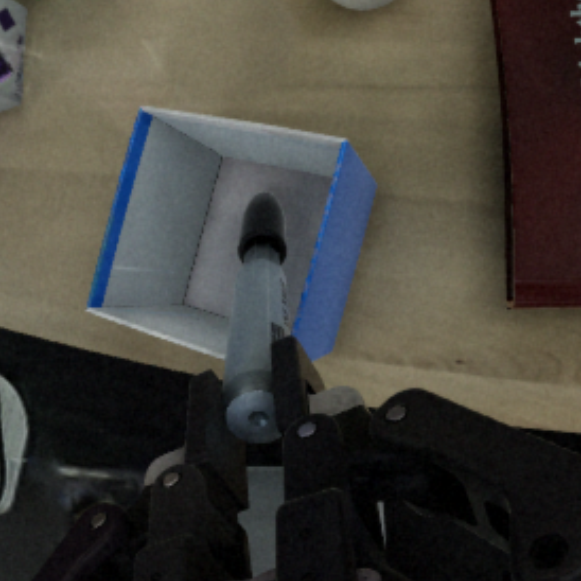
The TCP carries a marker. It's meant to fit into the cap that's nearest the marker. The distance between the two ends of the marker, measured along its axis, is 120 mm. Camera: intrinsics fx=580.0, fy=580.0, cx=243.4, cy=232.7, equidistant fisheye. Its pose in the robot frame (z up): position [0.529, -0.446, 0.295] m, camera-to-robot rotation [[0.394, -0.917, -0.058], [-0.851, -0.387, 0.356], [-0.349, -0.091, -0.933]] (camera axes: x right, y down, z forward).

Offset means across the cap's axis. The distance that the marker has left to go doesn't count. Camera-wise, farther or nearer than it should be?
Farther
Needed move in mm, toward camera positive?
2.7 mm
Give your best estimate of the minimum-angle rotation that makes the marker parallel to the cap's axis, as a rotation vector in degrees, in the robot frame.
[3, -10, -4]
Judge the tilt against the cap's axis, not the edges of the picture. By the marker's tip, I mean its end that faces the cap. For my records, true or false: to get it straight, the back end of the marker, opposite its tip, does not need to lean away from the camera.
False
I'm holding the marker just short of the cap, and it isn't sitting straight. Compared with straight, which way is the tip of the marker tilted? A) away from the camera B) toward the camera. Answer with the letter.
A
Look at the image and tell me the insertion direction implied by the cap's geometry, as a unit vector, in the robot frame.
[0.42, 0.45, -0.79]
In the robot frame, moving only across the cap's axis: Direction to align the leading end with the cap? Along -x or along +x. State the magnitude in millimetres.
2.3 mm +x
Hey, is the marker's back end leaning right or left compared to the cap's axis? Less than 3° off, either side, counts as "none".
none
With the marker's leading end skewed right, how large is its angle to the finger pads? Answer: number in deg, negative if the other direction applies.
1
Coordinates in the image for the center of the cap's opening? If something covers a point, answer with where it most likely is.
(262, 252)
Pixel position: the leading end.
(261, 260)
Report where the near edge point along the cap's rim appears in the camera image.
(263, 234)
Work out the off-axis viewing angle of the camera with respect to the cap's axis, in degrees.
31
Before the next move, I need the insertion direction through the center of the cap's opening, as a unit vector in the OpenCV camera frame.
[0.06, -0.49, 0.87]
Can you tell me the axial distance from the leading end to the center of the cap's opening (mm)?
3.1
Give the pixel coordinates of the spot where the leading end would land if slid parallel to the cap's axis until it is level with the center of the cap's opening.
(262, 257)
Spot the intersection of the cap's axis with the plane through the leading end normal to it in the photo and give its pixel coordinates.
(262, 255)
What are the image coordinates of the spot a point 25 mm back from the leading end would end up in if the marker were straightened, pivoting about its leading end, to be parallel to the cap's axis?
(260, 292)
